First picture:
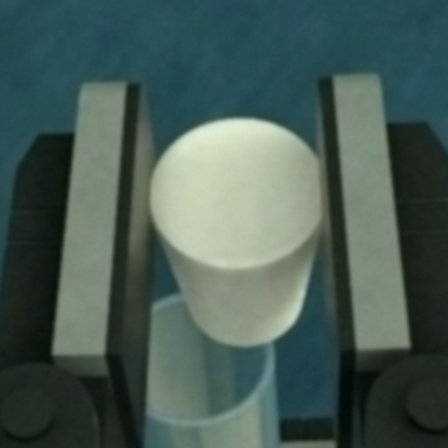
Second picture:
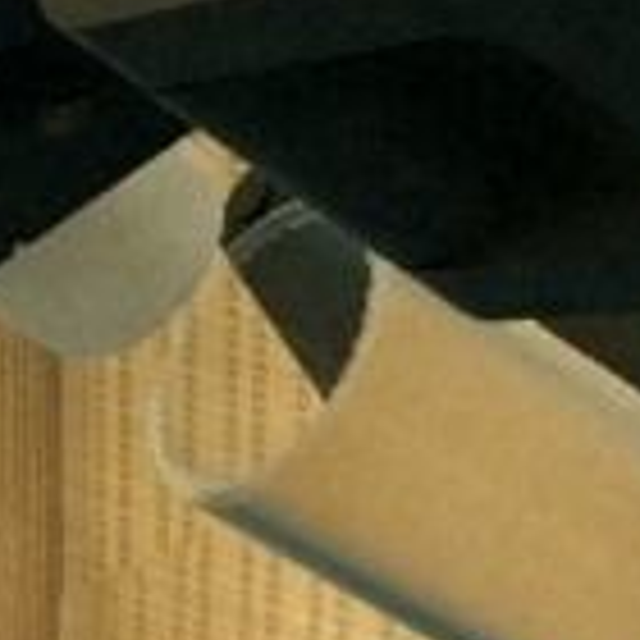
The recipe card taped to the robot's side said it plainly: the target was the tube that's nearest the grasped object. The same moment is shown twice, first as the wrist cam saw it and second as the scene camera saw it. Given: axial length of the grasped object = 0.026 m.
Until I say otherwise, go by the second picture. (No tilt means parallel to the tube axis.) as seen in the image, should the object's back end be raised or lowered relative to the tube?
it should be lowered.
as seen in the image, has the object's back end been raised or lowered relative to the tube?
it's been raised.
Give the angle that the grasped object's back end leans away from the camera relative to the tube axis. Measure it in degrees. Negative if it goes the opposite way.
-4
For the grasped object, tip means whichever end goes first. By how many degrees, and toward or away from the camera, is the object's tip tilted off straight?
4 degrees, away from the camera.
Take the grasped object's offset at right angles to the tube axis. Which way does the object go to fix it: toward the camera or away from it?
Toward the camera, 8.9 mm.
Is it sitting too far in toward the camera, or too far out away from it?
Too far out away from it
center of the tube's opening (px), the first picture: (194, 354)
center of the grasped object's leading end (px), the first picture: (244, 296)
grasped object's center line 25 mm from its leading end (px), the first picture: (238, 195)
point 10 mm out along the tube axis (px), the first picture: (188, 311)
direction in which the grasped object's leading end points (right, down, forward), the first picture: [0.06, 0.53, 0.84]
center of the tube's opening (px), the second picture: (256, 345)
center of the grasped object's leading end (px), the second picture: (138, 264)
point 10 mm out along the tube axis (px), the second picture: (135, 270)
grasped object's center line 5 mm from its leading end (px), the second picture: (85, 221)
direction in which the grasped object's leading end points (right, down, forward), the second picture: [0.68, 0.50, 0.54]
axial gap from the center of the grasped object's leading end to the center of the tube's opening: 5.2 mm
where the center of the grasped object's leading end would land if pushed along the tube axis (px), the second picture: (199, 301)
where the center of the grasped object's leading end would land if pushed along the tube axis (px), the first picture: (246, 318)
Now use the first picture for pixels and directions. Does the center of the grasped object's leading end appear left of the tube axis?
no
